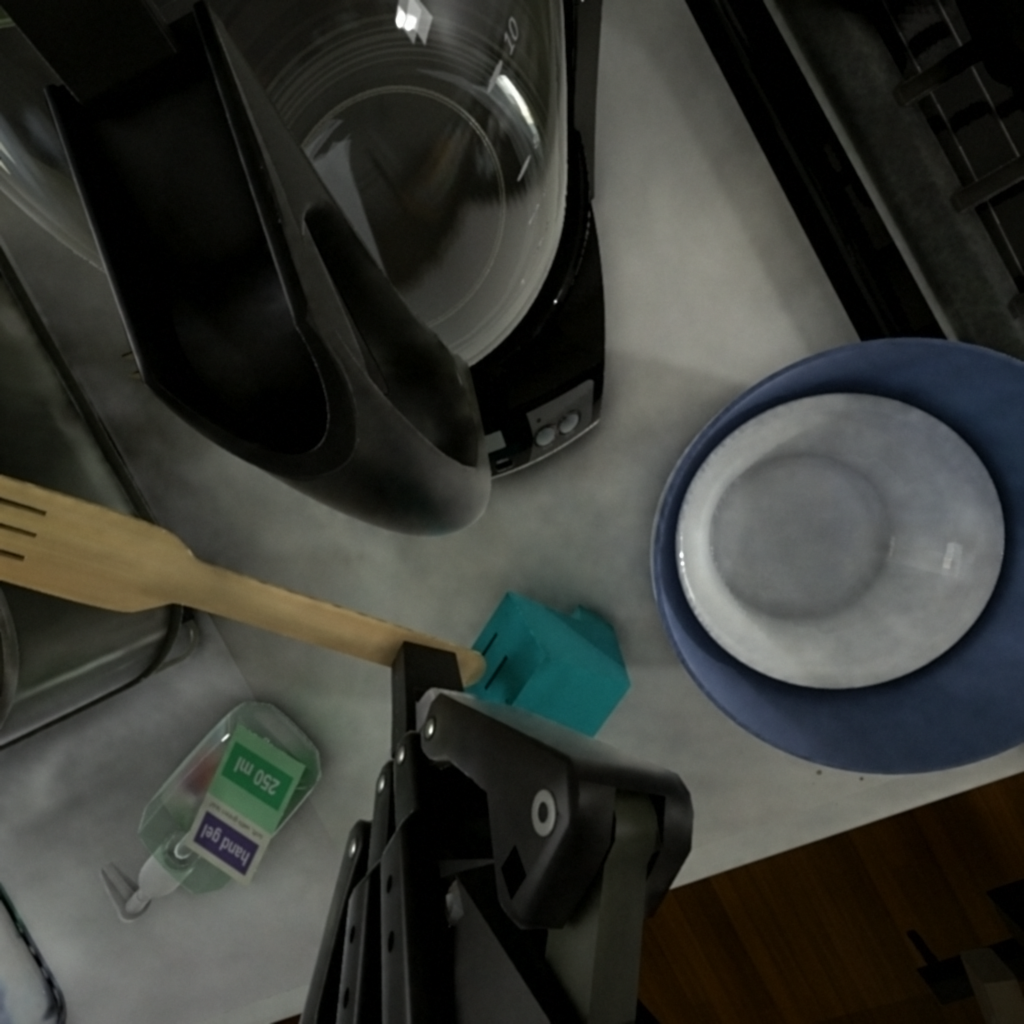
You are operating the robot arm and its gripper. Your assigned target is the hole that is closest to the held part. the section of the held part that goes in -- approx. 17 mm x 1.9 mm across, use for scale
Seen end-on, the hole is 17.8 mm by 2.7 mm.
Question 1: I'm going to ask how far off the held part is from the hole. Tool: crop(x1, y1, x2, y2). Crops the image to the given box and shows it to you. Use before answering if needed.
crop(330, 610, 550, 830)
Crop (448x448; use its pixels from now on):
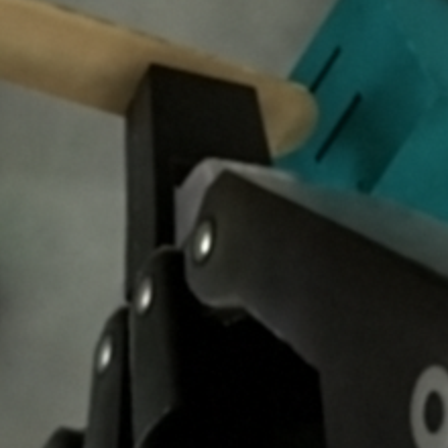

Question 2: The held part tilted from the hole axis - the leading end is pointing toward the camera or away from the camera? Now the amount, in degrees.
1° away

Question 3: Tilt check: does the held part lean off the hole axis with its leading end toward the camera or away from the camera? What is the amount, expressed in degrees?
1° away

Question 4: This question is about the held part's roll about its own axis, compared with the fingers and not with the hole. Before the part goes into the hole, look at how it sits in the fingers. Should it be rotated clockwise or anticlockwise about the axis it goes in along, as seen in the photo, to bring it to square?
It should be rotated clockwise.

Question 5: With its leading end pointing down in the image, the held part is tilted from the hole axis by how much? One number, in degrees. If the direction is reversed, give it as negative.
1
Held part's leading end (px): (310, 131)
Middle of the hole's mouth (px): (338, 127)
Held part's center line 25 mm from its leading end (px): (204, 98)
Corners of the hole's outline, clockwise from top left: (358, 90), (362, 98), (317, 165), (314, 156)
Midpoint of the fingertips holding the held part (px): (194, 98)
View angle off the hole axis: 58°
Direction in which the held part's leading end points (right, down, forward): [0.78, 0.43, 0.45]
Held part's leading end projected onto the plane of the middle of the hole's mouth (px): (334, 138)
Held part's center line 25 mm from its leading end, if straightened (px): (202, 99)
